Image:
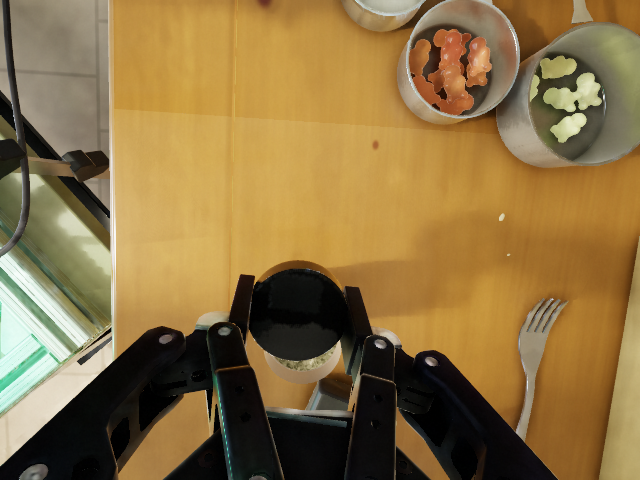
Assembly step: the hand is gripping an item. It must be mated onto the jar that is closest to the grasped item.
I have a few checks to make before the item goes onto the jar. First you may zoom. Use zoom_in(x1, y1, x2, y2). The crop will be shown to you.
zoom_in(170, 160, 460, 450)
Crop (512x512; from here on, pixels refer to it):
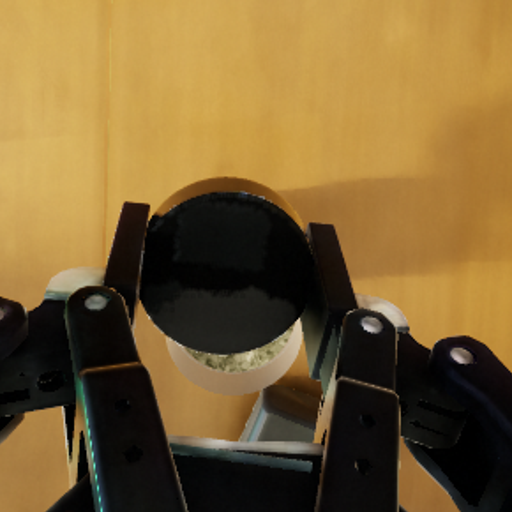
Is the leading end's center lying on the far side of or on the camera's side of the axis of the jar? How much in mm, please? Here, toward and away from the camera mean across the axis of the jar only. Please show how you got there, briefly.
Leading end at x=225, y=256, jar at x=234, y=314
Gap along the axis ≈ 19.6 mm
Pushed straight on, it lands at x=226, y=236
Its miss has a component of 77.8 px towards the camera
Scale that way ≈ 3.21 px/mm
Offset = 77.8 / 3.21 = 24.2 mm
Answer: 24.2 mm to the camera's side
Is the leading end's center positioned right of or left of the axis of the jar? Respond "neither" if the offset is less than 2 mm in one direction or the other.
left
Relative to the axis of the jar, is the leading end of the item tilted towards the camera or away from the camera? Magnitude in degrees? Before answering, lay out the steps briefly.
If it were straight, the item would be seen about 17° from end-on
It's seen about 25° from end-on
Its back end leans 25 - 17 = 8° away from the camera, so its leading end points towards the camera
Answer: 8 deg towards
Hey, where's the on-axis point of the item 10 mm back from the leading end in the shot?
x=225, y=272
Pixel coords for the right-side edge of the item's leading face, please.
x=308, y=256
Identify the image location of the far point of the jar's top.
x=232, y=372
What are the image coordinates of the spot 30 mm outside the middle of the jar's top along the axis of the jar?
x=234, y=359
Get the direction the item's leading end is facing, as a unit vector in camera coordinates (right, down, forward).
[-0.08, -0.26, 0.96]
